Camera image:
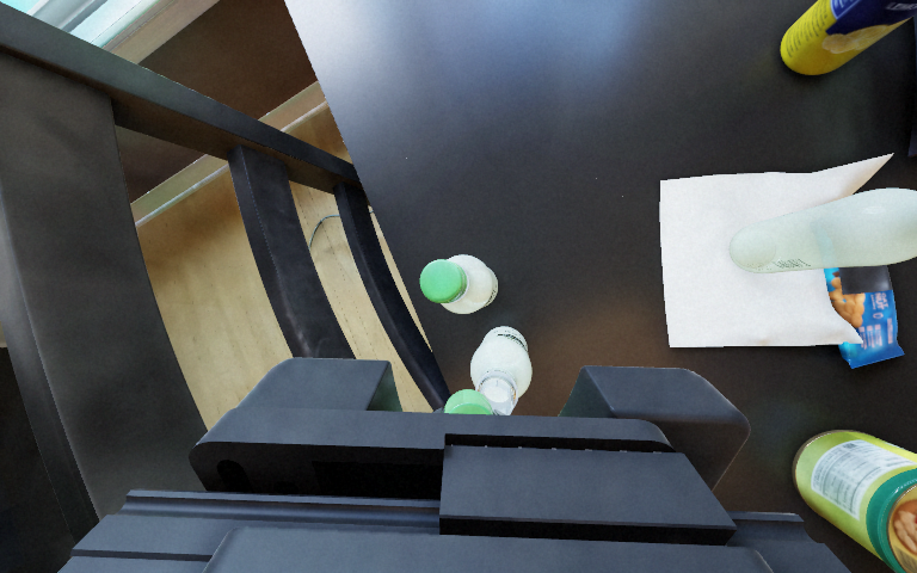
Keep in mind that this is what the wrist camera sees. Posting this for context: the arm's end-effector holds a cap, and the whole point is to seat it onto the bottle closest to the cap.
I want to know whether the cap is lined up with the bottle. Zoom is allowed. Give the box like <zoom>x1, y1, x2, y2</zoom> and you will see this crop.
<zoom>390, 350, 540, 500</zoom>
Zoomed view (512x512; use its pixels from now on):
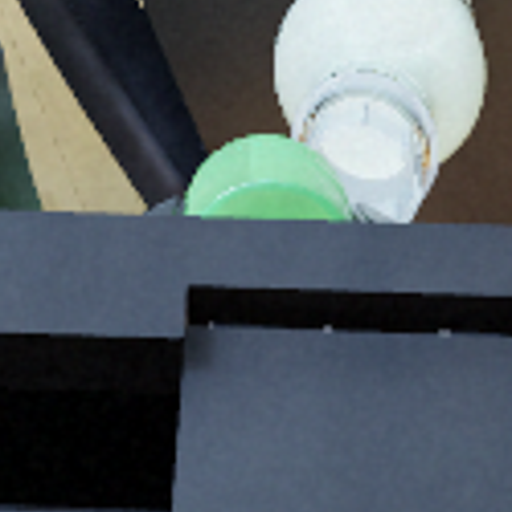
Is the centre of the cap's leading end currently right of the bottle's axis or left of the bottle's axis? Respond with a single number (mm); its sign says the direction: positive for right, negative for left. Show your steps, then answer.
Leading end at (267, 217), bottle at (357, 186)
Gap along the axis ≈ 8.7 mm
Pushed straight on, it lands at (275, 195)
Its miss has a component of 76.7 px left
Scale that way ≈ 6.33 px/mm
Offset = 76.7 / 6.33 = 12.1 mm
Answer: -12.1
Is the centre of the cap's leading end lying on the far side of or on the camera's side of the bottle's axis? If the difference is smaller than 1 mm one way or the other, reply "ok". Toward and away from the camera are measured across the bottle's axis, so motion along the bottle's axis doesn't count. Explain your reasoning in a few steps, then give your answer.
Leading end at (267, 217), bottle at (357, 186)
Gap along the axis ≈ 8.7 mm
Pushed straight on, it lands at (275, 195)
Its miss has a component of 35.4 px away from the camera
Scale that way ≈ 6.08 px/mm
Offset = 35.4 / 6.08 = 5.8 mm
Answer: far side
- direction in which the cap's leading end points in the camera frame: [0.01, 0.01, 1.00]
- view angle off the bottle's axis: 22 deg
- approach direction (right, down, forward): [0.19, 0.02, 0.98]
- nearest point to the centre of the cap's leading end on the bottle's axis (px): (353, 208)
